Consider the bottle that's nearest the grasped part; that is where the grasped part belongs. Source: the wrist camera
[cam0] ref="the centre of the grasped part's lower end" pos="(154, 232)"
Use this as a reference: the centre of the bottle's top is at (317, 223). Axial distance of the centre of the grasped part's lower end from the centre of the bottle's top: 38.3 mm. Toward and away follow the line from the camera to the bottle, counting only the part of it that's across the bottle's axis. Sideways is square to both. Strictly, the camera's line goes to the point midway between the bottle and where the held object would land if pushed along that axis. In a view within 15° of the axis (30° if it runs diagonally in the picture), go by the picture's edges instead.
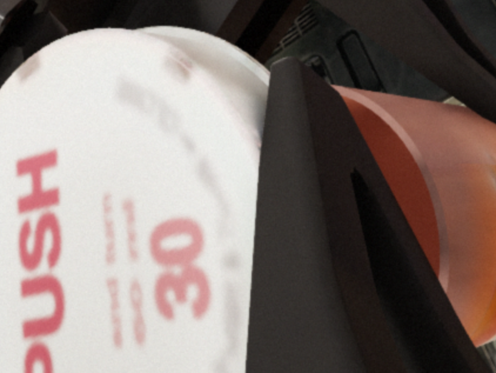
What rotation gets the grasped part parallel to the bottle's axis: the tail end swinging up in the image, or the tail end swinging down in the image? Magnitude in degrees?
6 degrees up
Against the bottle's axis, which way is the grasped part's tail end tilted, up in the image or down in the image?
down
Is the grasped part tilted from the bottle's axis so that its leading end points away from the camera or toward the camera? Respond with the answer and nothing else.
away
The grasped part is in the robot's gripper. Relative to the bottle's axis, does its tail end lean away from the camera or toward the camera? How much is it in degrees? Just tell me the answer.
13 degrees toward
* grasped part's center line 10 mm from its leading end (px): (108, 243)
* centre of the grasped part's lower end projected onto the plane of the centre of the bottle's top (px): (316, 220)
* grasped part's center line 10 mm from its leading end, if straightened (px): (97, 236)
